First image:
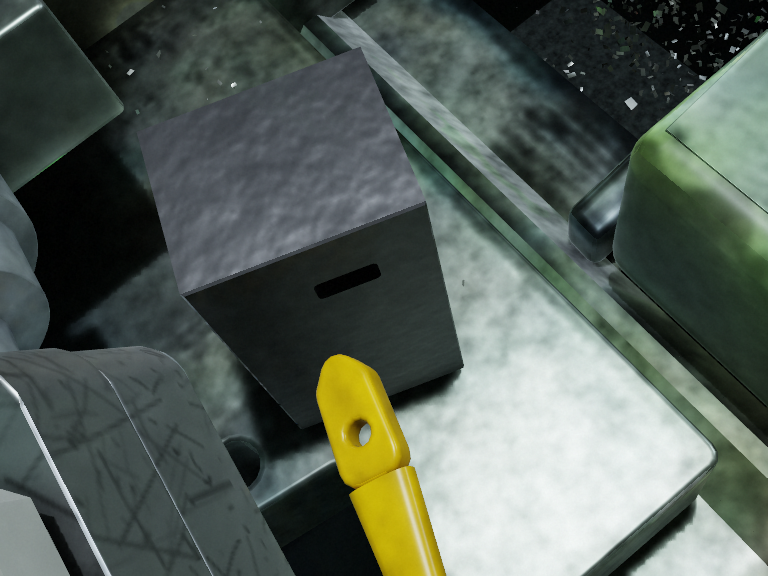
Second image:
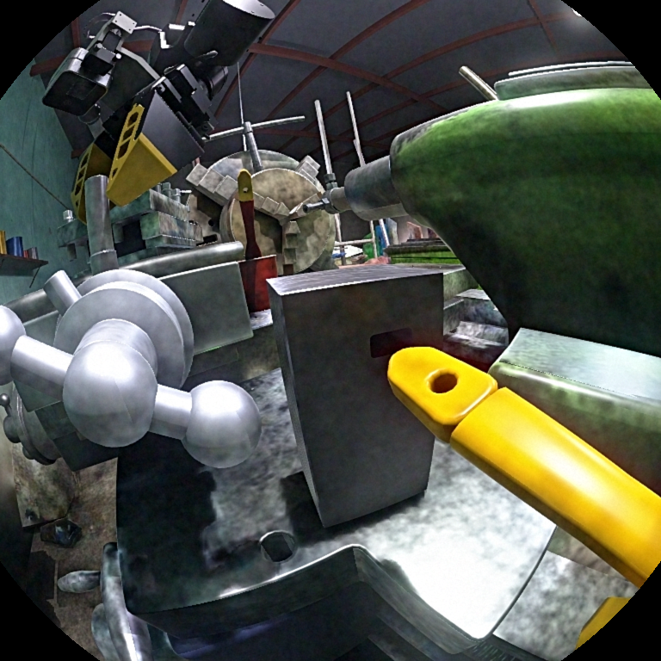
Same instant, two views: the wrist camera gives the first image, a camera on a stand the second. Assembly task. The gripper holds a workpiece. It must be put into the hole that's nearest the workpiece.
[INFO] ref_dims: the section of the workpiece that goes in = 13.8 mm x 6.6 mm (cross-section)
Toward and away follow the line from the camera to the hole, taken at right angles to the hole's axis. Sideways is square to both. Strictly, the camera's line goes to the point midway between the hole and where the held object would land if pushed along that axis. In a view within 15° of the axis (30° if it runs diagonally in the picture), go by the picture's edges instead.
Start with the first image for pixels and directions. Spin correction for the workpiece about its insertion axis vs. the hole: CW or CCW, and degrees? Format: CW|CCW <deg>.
CW 19.2
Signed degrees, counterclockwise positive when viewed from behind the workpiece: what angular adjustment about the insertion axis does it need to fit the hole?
-19.2
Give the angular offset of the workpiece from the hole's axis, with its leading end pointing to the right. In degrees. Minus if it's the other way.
-0.9
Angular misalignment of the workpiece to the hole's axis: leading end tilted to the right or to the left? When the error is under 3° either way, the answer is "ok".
ok
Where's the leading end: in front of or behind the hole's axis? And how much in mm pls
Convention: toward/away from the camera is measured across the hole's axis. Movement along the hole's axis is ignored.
in front, 2 mm
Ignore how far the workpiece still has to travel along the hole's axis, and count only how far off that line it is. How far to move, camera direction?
2 mm away from the camera.
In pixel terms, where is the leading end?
[337, 358]
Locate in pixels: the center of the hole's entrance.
[347, 281]
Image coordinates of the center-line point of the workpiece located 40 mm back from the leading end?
[404, 545]
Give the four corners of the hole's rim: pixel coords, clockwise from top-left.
[312, 286], [376, 262], [382, 276], [320, 300]
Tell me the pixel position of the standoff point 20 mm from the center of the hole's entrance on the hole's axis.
[377, 363]
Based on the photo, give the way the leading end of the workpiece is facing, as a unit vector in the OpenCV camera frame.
[-0.34, -0.84, 0.42]
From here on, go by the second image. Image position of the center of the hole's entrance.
[391, 342]
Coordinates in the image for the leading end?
[399, 361]
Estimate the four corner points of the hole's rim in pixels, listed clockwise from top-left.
[369, 335], [411, 326], [412, 348], [370, 359]
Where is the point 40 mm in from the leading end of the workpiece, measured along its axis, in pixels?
[539, 460]
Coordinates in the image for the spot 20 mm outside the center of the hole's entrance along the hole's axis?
[431, 367]
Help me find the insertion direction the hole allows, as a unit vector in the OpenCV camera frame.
[-0.30, -0.26, 0.92]
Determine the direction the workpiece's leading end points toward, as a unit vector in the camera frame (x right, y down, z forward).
[-0.31, -0.27, 0.91]
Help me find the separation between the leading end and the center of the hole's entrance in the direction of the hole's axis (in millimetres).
17 mm
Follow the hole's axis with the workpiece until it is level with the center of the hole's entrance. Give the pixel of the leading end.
[369, 340]
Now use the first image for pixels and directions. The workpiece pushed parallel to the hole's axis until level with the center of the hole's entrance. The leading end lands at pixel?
[313, 289]
